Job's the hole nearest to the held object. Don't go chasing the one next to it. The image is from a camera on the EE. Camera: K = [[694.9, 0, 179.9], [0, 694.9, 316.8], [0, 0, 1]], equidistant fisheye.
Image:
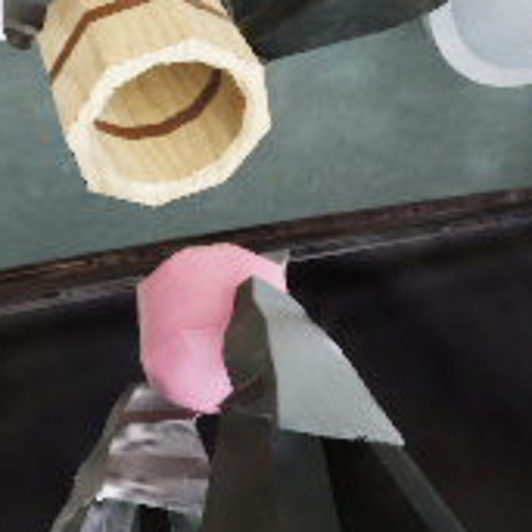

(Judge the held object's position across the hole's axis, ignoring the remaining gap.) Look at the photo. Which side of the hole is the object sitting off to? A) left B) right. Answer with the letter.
A

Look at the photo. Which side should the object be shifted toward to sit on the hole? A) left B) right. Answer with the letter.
B

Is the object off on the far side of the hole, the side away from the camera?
Yes
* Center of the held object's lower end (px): (209, 274)
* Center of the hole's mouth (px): (173, 130)
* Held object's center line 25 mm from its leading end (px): (223, 388)
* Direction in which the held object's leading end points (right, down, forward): [-0.07, -0.83, 0.55]
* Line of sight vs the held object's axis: 53.7°
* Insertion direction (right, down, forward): [-0.28, -0.80, 0.53]
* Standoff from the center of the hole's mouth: 29.4 mm
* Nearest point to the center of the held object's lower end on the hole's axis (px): (218, 233)
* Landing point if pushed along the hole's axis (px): (168, 172)
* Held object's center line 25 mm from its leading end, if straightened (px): (252, 383)
